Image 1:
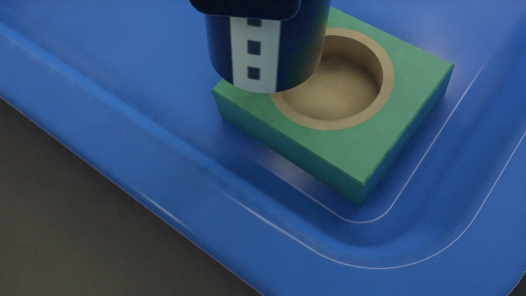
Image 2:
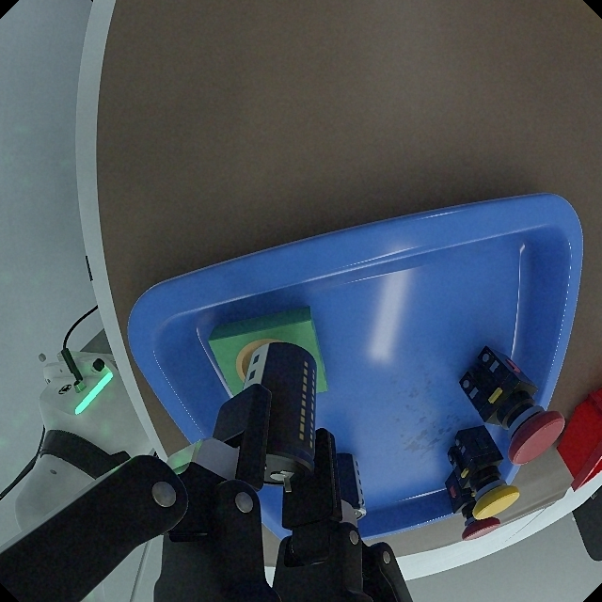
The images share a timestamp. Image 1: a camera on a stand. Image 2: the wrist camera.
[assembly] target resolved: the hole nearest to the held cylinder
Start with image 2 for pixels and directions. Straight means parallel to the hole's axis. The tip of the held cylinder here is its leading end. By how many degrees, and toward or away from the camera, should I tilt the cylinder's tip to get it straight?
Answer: 9 degrees, away from the camera.
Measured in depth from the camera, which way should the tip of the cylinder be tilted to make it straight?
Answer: Away from the camera
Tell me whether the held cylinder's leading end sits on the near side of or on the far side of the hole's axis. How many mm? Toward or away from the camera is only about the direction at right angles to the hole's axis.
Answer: Near side, 16.3 mm
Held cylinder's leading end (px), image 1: (264, 50)
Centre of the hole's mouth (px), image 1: (329, 75)
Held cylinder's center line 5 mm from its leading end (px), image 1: (265, 37)
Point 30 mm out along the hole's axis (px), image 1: (327, 3)
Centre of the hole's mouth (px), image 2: (270, 368)
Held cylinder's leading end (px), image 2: (283, 365)
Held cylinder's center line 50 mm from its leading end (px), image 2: (269, 466)
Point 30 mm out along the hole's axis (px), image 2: (265, 408)
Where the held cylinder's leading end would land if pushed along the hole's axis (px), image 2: (284, 344)
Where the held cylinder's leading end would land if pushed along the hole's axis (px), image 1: (272, 88)
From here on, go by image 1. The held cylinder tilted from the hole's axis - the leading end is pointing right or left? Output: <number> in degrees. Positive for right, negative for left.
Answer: -9
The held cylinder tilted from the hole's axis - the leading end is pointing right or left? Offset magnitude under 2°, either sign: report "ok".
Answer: Left
